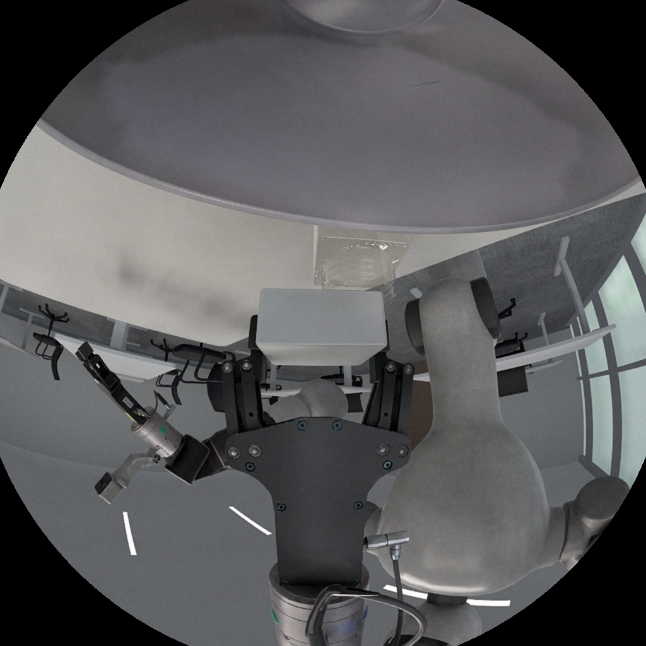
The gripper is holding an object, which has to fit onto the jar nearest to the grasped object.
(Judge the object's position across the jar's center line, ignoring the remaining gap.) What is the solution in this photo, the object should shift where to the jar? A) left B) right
B
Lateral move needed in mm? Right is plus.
25 mm
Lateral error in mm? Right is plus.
-25 mm
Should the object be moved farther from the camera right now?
Yes
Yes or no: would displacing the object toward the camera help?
No
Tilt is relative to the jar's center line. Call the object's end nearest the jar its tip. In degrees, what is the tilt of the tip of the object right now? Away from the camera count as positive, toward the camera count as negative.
-2°
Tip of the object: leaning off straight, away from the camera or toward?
Toward
